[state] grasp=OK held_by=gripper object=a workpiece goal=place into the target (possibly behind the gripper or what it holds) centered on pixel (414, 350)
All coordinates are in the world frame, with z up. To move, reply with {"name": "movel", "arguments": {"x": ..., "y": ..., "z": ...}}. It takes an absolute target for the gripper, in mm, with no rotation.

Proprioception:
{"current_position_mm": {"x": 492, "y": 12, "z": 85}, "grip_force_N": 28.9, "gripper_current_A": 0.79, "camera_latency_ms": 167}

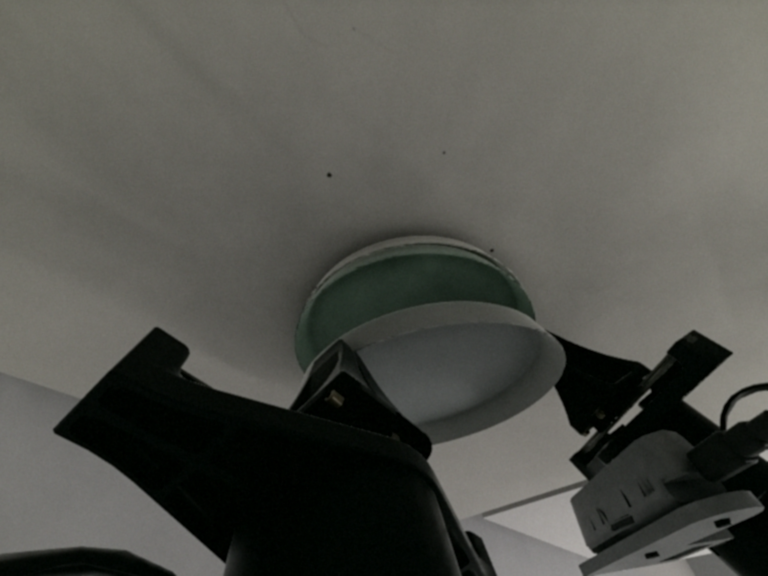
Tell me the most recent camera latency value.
167 ms

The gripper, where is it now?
{"x": 492, "y": 12, "z": 85}

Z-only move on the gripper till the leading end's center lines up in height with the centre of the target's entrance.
{"name": "movel", "arguments": {"x": 492, "y": 12, "z": 63}}
